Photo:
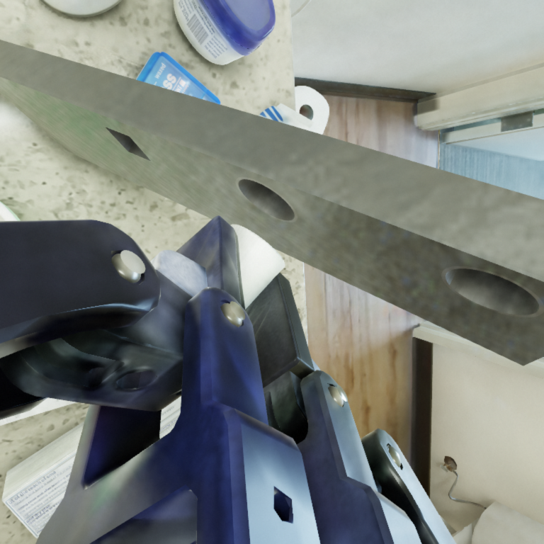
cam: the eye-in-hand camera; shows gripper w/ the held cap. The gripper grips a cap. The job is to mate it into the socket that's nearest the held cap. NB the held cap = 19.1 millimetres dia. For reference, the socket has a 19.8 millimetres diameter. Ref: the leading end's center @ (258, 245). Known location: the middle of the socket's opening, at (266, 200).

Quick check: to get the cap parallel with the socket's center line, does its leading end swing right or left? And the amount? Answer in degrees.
5 deg left
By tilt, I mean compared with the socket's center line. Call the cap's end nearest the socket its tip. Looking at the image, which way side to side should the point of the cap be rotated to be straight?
Left
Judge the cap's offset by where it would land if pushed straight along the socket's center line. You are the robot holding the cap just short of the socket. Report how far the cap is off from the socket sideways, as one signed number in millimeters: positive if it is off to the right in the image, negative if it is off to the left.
+5.1 mm
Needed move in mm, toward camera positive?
-5.9 mm
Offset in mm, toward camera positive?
5.9 mm
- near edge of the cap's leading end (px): (263, 238)
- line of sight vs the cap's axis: 78 deg
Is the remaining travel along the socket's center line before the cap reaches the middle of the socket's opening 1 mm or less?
no
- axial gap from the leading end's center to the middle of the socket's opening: 14.1 mm
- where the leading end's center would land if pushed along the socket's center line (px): (284, 204)
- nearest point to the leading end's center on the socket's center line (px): (241, 239)
